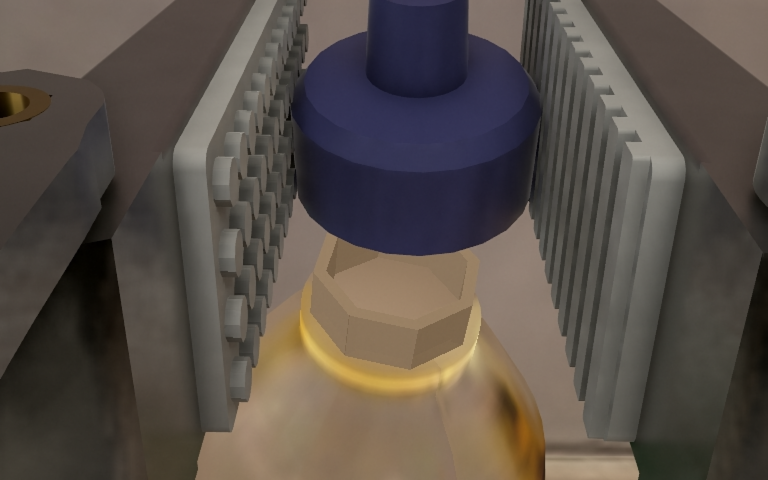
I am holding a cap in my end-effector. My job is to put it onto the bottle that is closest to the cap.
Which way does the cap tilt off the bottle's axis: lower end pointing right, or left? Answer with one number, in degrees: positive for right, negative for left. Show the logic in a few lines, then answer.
Lower end at [413, 177]
20 mm back along its center line: [418, 3]
If it were straight, that would be at [440, 7]
The difference has a component of 22.4 px left
At about 10.88 px/mm, that's 22.4 / 10.88 = 2.1 mm
Its back end leans asin(2.1 / 20) = 6° that way, so its lower end points right
Answer: 6
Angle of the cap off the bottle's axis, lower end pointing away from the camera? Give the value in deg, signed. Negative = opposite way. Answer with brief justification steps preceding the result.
Lower end at [413, 177]
20 mm back along its center line: [418, 3]
If it were straight, that would be at [440, 7]
The difference has a component of 1.4 px farther from the camera
At about 5.21 px/mm, that's 1.4 / 5.21 = 0.3 mm
Its back end leans asin(0.3 / 20) = 1° that way, so its lower end points closer to the camera
Answer: -1
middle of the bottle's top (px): [398, 265]
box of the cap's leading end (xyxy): [295, 112, 530, 256]
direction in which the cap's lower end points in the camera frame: [0.00, 0.75, 0.66]
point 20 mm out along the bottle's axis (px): [421, 125]
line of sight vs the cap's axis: 53°
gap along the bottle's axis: 13.3 mm
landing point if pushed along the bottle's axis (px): [399, 266]
